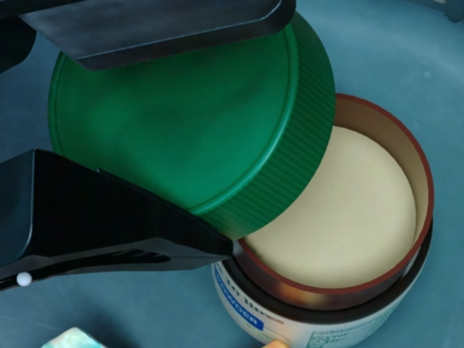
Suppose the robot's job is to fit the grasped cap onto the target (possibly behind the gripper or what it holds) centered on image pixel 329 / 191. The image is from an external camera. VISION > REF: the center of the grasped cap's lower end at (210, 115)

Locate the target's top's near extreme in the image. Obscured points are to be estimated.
(316, 294)
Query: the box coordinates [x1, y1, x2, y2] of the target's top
[223, 92, 435, 294]
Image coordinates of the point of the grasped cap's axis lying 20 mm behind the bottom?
(173, 90)
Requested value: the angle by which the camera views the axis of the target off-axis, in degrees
18°
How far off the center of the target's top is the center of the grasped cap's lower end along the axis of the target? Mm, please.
33 mm
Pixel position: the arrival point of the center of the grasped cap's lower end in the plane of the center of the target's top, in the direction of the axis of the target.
(210, 157)
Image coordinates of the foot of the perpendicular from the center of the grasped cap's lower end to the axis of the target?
(341, 152)
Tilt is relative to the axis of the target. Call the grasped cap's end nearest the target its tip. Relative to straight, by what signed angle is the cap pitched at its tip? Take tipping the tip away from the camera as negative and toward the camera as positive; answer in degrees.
-6°
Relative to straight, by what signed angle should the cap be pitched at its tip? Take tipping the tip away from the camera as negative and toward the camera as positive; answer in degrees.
+6°
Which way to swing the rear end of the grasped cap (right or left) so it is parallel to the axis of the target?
right
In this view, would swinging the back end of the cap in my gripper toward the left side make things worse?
Yes
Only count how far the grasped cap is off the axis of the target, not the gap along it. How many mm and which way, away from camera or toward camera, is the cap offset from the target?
5 mm away from the camera.
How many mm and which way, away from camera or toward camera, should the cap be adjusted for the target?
5 mm toward the camera.
